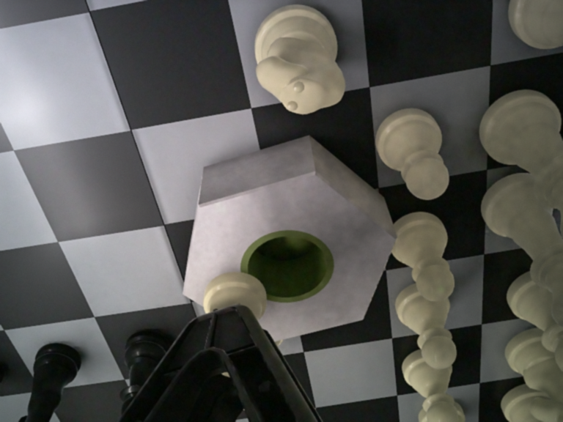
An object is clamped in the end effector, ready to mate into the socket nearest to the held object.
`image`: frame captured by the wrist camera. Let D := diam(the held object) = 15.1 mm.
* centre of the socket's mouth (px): (287, 268)
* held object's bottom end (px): (235, 295)
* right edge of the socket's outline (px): (326, 267)
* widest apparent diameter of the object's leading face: 62 px
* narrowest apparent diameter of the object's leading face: 46 px
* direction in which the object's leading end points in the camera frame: [-0.04, -0.56, 0.83]
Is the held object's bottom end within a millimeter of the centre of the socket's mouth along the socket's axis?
yes
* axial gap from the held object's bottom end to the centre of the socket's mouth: 0 mm
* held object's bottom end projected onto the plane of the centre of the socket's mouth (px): (235, 294)
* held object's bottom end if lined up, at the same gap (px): (287, 268)
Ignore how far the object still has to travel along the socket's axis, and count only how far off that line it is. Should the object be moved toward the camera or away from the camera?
toward the camera
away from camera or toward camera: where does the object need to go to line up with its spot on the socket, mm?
toward camera, 8 mm
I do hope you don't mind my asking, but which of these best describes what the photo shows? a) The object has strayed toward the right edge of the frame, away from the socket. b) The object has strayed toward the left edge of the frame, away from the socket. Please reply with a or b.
b
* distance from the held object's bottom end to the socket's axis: 15 mm
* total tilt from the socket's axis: 0°
